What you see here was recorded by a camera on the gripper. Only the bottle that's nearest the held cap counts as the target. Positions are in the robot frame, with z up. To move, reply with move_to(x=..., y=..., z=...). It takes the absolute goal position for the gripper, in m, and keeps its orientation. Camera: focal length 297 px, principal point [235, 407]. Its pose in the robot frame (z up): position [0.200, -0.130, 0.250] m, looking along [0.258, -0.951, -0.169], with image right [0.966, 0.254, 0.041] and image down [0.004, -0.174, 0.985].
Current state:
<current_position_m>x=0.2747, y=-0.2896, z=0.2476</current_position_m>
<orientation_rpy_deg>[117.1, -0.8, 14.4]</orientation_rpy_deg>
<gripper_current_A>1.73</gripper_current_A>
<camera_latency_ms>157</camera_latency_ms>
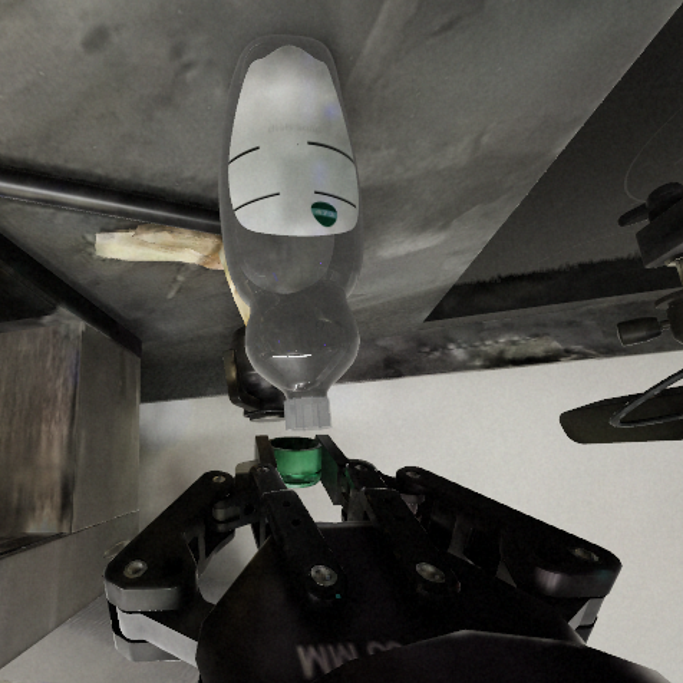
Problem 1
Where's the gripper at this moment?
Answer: x=0.2747, y=-0.2896, z=0.2476
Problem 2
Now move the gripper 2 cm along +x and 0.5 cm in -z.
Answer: move_to(x=0.2947, y=-0.2896, z=0.2426)
